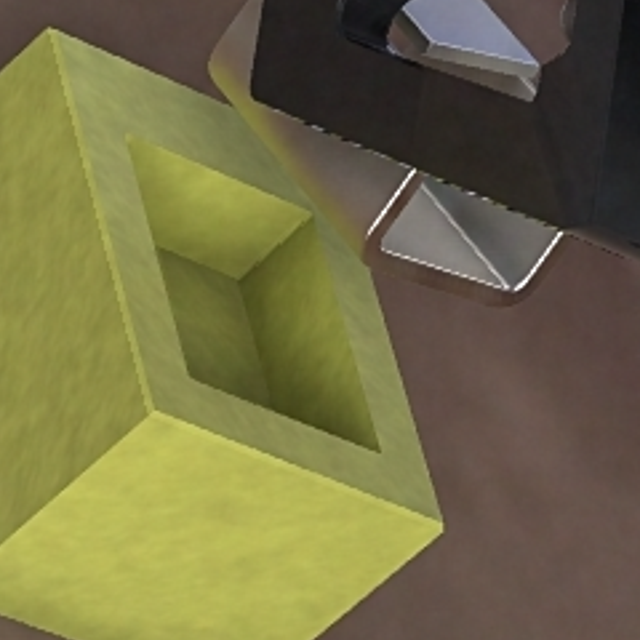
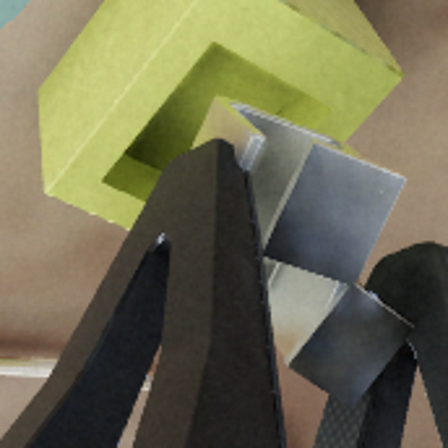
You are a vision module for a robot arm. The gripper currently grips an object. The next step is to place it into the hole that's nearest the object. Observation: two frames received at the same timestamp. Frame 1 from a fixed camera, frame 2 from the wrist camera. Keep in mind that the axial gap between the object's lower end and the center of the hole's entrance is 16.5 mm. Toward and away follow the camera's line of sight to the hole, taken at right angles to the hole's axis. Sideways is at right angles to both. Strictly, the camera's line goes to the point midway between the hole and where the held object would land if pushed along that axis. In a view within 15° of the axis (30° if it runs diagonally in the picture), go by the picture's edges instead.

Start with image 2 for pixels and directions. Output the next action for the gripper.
Swing the object's back end 12 degrees left and 11 degrees away from the camera, pivoting on its leading end. Roll it 8 degrees clockwise, as seen from its back end. Shift the object 1 mm away from the camera. Then guide it straight in.

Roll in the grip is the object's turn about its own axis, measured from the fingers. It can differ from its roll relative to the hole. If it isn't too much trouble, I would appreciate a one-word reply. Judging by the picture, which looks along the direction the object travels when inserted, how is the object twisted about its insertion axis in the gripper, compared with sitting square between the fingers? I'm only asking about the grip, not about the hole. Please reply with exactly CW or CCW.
CCW
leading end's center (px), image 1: [354, 195]
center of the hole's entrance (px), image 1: [252, 292]
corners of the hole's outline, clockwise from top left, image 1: [123, 131], [312, 212], [382, 454], [189, 377]
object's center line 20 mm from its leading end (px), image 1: [466, 41]
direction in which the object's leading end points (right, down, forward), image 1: [-0.56, 0.77, 0.29]
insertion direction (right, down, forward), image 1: [-0.66, 0.58, 0.48]
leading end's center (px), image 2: [235, 206]
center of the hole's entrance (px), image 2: [216, 145]
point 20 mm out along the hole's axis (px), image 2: [242, 222]
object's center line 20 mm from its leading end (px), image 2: [288, 268]
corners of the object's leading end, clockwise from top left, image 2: [212, 91], [338, 138], [256, 310], [128, 276]
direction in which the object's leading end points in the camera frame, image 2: [-0.32, -0.26, 0.91]
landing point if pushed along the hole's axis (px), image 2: [214, 143]
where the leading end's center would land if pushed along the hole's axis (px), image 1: [248, 289]

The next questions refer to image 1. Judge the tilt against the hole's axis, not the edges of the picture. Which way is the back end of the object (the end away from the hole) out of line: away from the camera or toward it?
Away from the camera
